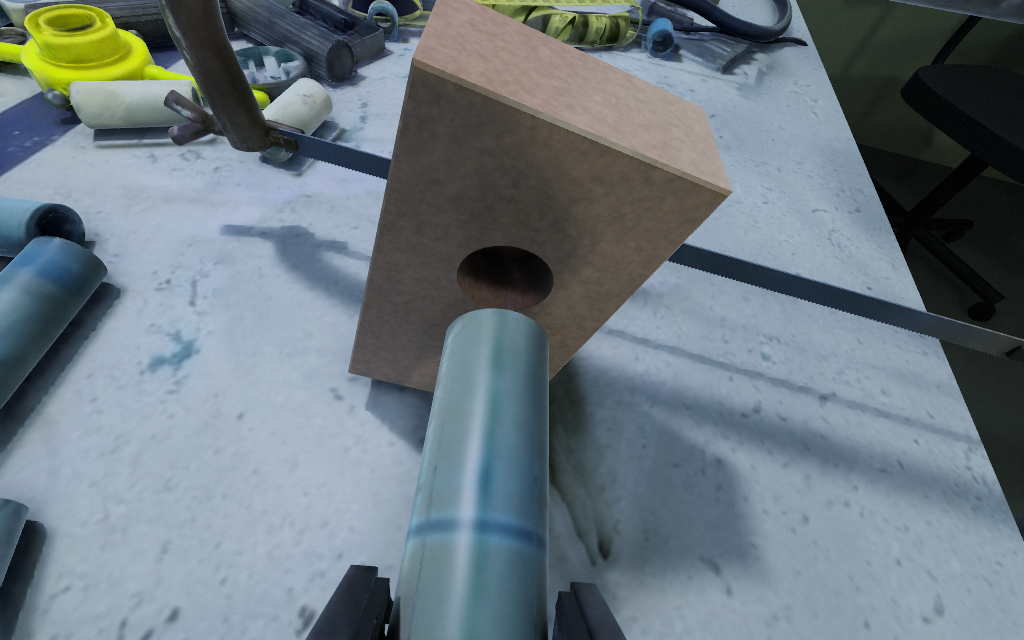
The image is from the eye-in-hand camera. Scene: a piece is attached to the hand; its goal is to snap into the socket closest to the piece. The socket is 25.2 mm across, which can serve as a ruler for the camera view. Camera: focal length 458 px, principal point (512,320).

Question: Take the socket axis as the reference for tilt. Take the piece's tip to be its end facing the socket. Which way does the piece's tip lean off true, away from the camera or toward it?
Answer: Away

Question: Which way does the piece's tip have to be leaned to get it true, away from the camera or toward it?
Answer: Toward
